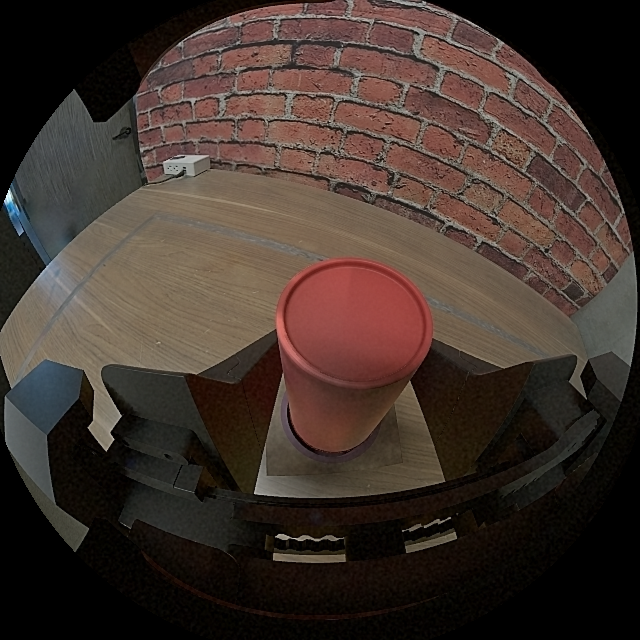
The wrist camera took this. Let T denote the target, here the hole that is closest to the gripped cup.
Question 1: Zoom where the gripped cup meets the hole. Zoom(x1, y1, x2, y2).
zoom(200, 260, 500, 560)
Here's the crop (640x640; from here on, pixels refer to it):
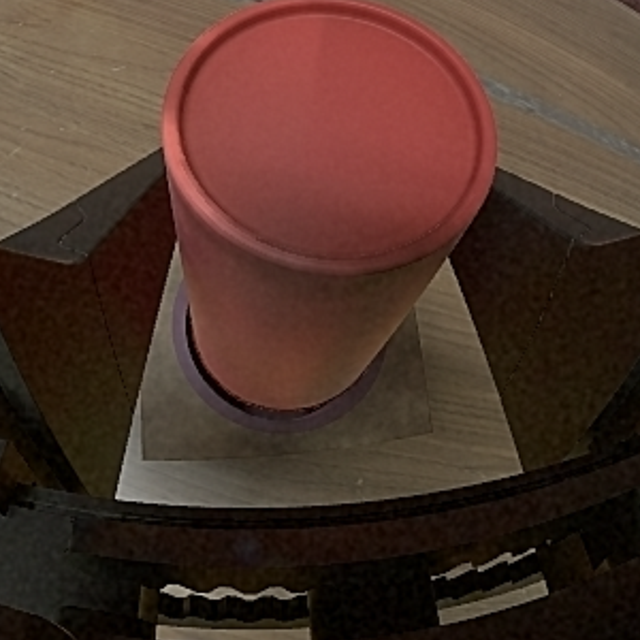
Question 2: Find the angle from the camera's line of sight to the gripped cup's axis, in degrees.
13
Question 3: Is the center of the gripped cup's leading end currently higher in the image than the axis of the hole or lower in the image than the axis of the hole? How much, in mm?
1 mm higher
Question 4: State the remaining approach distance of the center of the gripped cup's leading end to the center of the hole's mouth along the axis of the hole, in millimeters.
Can't tell exactly from this far: roughly 2 to 24 mm. A closer look would settle it.
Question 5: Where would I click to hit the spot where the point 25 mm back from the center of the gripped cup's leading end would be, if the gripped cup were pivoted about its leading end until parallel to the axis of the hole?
(302, 303)
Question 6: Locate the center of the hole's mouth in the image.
(284, 324)
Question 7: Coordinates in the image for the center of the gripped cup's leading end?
(286, 318)
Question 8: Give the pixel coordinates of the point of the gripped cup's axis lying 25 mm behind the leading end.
(290, 303)
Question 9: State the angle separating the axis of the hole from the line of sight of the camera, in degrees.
17
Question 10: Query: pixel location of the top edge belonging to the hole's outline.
(282, 234)
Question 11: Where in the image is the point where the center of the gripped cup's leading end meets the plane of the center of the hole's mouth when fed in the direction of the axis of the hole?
(282, 322)
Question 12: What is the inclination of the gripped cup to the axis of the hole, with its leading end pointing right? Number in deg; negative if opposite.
9
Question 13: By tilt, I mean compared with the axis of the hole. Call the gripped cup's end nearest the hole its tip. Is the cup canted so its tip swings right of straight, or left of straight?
Right
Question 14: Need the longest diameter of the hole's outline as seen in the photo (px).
192
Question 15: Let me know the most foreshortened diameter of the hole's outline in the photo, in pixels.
183
